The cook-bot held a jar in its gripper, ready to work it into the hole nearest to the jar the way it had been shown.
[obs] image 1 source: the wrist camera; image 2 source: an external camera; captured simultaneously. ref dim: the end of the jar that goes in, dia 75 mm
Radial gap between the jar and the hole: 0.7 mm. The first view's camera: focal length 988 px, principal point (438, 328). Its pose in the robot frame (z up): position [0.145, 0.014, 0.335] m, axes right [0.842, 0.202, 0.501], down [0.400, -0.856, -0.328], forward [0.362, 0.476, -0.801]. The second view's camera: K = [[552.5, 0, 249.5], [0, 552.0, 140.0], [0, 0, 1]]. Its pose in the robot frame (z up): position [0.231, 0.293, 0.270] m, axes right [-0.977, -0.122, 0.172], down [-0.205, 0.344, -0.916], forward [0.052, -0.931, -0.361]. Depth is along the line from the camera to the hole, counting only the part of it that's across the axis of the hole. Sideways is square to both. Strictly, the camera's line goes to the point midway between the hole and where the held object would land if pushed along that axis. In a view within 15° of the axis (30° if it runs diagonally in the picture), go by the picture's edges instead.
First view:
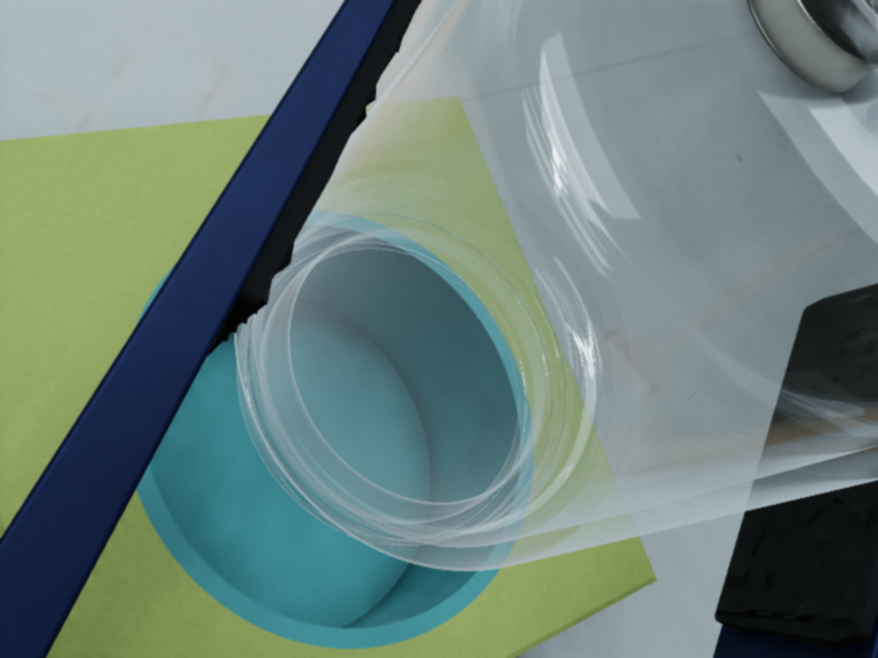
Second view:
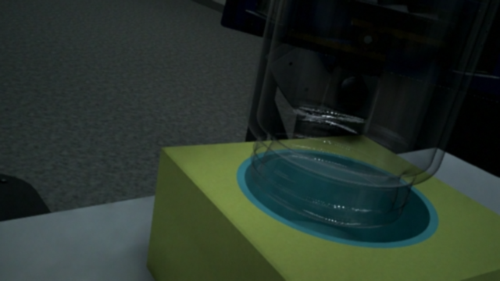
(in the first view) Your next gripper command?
Tilt the jar's rear end 3° farther from the camera, pivoting on its leading end. Shift the jar 0.8 mm down in the image and 9.4 mm closer to the camera. Then push it straight in.
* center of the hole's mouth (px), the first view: (349, 414)
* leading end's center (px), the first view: (392, 383)
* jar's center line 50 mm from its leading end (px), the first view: (536, 288)
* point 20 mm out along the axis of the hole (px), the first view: (400, 383)
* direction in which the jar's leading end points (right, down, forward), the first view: [-0.46, 0.32, 0.83]
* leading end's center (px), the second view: (325, 188)
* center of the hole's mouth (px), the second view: (336, 190)
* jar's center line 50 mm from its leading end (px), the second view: (360, 67)
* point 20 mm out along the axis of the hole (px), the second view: (347, 146)
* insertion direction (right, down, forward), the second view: [-0.17, 0.92, 0.36]
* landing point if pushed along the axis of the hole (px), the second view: (323, 196)
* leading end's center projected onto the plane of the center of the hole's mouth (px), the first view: (384, 388)
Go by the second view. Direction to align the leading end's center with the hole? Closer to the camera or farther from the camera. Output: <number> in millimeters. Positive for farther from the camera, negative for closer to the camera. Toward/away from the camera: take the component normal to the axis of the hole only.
8.3
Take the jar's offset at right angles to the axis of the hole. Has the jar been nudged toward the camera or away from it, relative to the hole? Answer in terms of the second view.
Toward it
